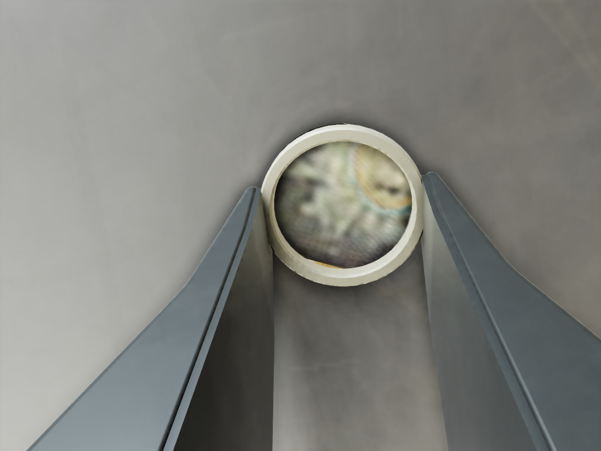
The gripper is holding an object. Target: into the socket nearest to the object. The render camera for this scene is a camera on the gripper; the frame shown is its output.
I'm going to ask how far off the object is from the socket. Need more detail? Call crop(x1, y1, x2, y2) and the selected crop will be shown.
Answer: crop(190, 70, 500, 380)
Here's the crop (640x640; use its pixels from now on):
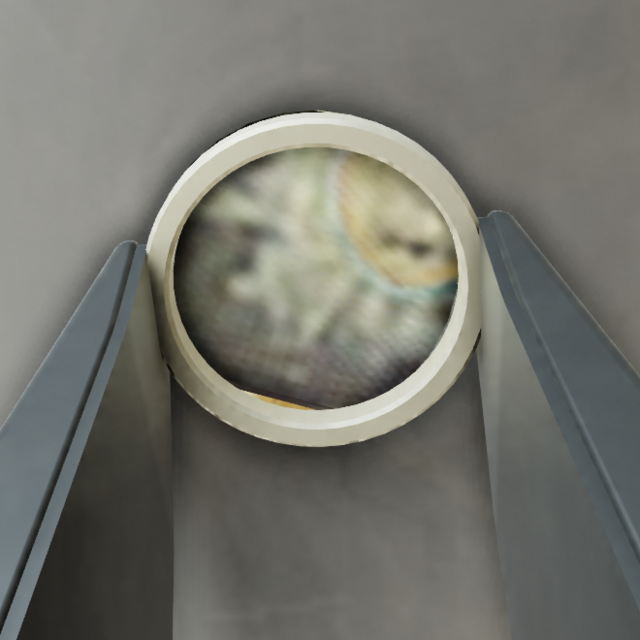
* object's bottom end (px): (314, 281)
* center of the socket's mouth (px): (309, 274)
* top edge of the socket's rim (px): (312, 108)
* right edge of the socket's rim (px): (467, 272)
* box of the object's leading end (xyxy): [147, 112, 484, 431]
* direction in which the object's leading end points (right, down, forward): [0.08, -0.36, 0.93]
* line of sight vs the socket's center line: 14°
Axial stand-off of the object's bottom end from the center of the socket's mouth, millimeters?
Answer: Unclear when looking along the axis: roughly 0 to 10 mm. A look from the side would help.
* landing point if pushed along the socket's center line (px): (305, 274)
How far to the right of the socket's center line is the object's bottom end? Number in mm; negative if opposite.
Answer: 0
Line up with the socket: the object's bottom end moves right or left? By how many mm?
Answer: 0 mm
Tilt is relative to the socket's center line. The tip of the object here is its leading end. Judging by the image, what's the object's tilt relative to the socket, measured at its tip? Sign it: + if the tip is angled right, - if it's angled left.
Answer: 10°
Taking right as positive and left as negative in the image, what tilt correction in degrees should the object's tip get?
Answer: -10°
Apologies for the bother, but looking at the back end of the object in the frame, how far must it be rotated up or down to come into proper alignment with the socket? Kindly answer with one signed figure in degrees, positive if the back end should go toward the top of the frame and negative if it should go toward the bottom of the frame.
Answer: +10°
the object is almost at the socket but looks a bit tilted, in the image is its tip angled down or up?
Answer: its tip is angled up.
